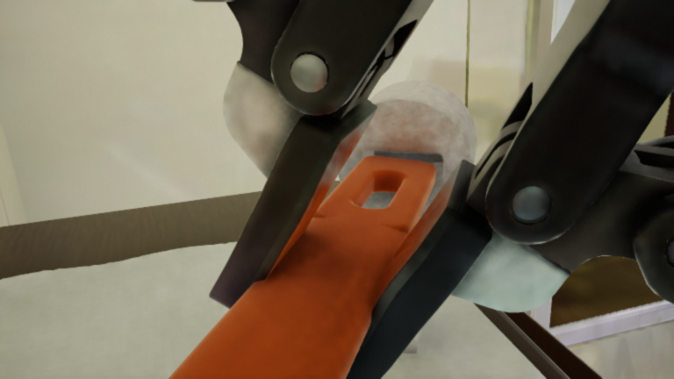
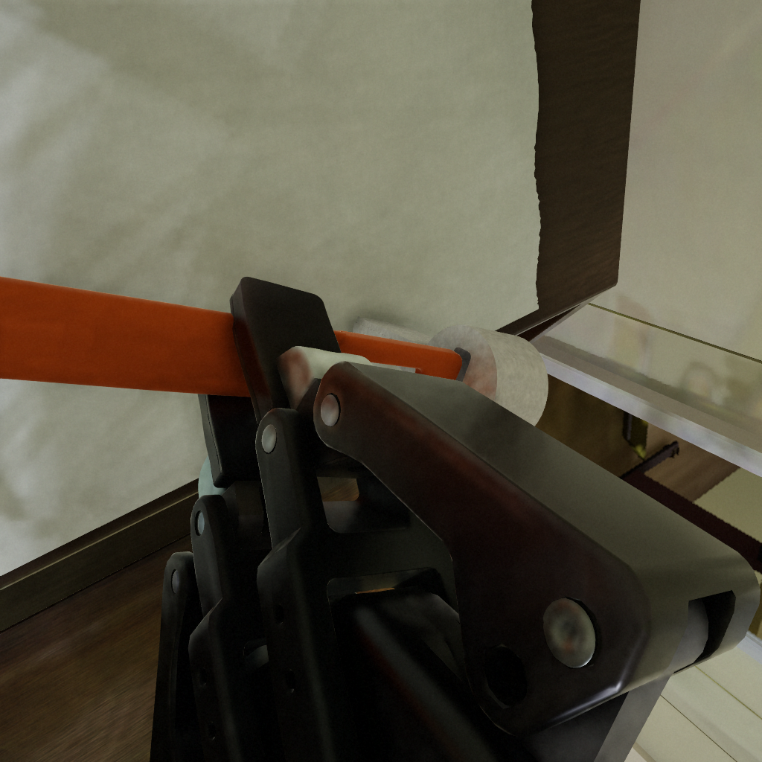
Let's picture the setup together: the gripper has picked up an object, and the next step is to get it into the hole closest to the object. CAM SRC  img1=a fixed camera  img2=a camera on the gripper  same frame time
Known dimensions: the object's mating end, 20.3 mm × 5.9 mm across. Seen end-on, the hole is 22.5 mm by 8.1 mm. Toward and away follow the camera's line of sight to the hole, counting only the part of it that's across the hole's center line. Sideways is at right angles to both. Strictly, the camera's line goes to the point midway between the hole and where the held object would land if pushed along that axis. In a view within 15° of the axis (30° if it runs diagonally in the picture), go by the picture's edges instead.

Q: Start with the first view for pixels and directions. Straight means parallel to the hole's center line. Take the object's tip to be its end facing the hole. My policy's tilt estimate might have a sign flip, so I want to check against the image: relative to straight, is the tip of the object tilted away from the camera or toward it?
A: The tip is tilted away from the camera.
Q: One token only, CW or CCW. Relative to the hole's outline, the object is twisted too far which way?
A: CW
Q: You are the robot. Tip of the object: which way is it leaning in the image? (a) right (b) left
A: a
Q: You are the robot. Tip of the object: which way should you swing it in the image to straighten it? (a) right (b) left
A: b
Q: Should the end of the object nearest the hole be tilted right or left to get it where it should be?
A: left
